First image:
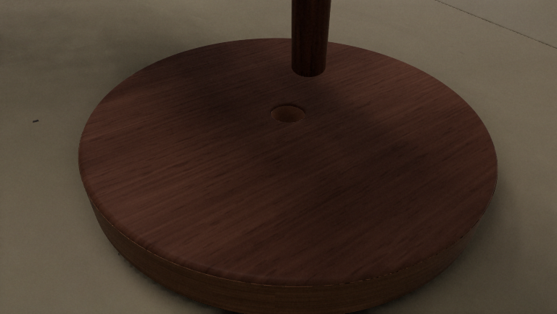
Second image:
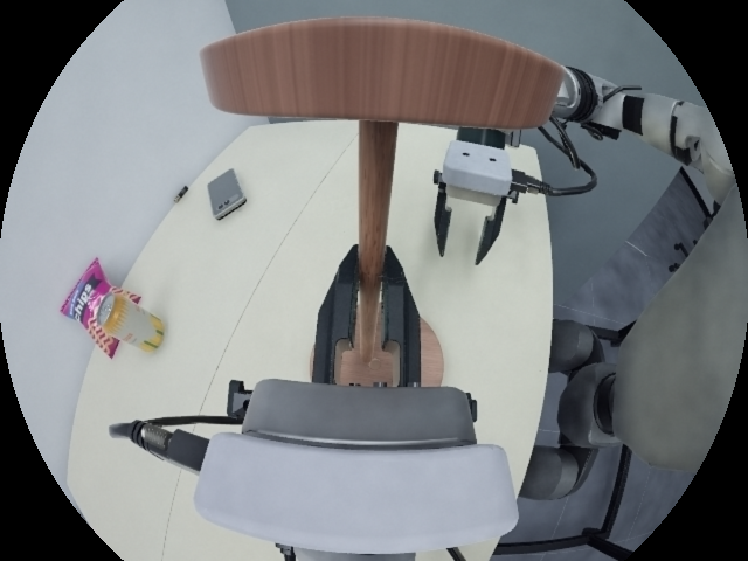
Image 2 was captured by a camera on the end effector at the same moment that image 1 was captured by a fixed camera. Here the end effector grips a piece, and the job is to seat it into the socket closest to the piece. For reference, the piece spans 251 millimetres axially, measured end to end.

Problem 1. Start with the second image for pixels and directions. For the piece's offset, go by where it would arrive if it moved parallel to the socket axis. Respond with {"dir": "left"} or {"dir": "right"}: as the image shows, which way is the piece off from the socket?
{"dir": "left"}
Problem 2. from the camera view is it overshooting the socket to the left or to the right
to the left
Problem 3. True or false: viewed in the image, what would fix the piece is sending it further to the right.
True
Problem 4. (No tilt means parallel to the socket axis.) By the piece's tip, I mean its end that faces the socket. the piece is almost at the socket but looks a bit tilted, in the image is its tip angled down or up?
its tip is angled down.
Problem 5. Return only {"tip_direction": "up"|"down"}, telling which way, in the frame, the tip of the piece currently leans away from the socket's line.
{"tip_direction": "down"}
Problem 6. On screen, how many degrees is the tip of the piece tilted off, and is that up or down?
5°, down
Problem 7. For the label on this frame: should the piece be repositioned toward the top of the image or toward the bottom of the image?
Bottom
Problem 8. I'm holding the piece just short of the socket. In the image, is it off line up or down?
up
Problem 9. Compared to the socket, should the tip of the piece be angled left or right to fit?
Right.
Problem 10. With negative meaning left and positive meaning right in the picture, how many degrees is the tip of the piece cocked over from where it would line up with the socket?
-9°
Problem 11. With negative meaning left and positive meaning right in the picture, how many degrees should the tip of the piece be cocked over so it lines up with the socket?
9°
